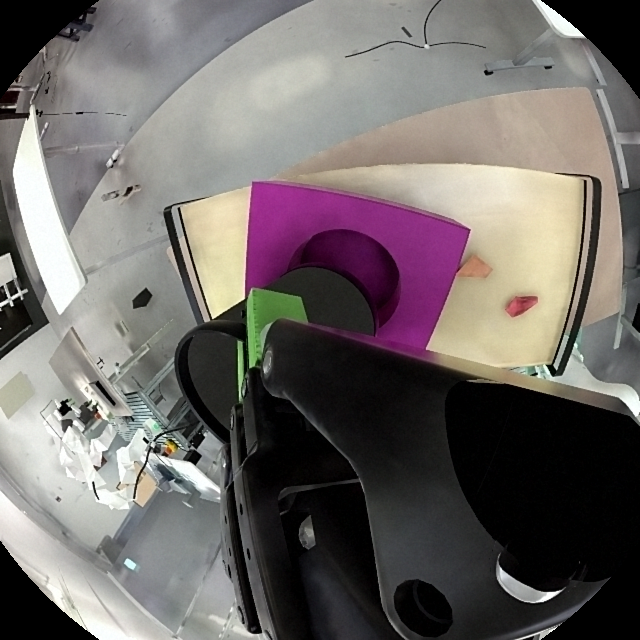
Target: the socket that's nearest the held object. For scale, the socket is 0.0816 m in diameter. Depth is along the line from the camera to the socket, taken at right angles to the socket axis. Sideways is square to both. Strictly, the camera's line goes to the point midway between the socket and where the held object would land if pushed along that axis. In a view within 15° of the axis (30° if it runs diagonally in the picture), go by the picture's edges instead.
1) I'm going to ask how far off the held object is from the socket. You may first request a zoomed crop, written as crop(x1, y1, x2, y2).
crop(200, 190, 430, 420)
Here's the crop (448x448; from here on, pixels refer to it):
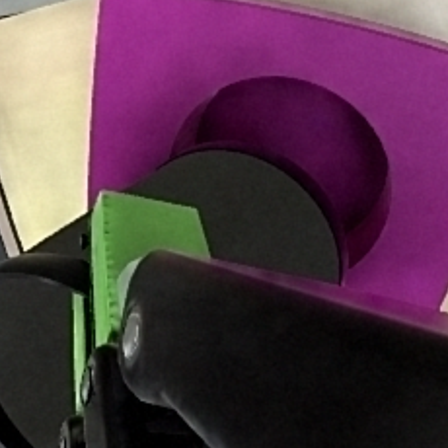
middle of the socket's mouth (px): [276, 190]
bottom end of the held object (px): [237, 249]
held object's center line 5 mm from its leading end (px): [232, 255]
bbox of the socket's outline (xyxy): [167, 76, 392, 287]
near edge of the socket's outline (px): [324, 87]
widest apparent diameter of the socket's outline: 227 px
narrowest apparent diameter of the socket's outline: 207 px
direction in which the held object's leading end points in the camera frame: [0.37, -0.41, 0.84]
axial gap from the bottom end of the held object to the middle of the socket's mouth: 10.2 mm
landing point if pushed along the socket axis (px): [243, 237]
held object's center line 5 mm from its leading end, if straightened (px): [234, 256]
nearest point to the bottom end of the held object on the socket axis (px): [271, 201]
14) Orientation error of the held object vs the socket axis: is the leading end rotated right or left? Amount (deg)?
9° right
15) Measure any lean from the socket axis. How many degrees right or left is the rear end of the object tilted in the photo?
9° left.
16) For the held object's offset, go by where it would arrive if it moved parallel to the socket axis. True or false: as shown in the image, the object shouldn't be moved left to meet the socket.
True
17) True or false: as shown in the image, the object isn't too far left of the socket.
False
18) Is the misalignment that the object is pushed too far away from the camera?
Yes
